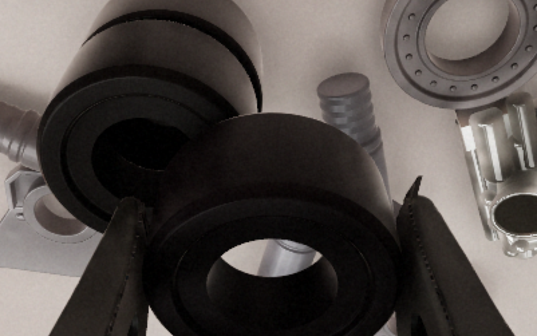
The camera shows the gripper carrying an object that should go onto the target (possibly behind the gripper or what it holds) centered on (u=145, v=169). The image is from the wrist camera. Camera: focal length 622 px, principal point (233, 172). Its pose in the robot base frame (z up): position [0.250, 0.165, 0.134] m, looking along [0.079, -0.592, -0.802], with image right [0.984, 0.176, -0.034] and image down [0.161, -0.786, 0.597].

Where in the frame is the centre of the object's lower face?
(270, 206)

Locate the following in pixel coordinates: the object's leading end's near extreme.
(288, 110)

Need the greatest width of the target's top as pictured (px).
219

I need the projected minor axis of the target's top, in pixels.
171

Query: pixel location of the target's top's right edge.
(254, 181)

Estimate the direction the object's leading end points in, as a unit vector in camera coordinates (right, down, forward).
[0.04, -0.59, 0.81]

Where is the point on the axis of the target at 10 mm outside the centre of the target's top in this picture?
(138, 200)

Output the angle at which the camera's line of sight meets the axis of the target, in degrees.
38

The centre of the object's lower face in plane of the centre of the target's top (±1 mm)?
no

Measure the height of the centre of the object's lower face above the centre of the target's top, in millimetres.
5

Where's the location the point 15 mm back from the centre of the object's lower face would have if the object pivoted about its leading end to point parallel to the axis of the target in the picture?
(271, 260)

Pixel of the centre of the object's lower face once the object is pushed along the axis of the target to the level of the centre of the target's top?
(270, 192)

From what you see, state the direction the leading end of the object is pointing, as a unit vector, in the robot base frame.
[0.00, -0.01, -1.00]

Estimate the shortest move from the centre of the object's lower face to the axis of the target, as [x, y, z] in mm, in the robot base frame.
[-25.7, 0.8, 0.0]

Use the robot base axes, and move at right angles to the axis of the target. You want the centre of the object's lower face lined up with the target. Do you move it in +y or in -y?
+y

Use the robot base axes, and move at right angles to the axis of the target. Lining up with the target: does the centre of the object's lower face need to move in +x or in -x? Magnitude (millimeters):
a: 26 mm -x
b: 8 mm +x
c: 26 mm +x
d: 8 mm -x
a

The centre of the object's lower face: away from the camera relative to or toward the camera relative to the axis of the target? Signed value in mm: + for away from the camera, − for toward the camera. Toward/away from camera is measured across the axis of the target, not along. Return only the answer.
3

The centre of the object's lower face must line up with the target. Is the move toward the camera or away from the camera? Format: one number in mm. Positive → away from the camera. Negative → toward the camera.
-3
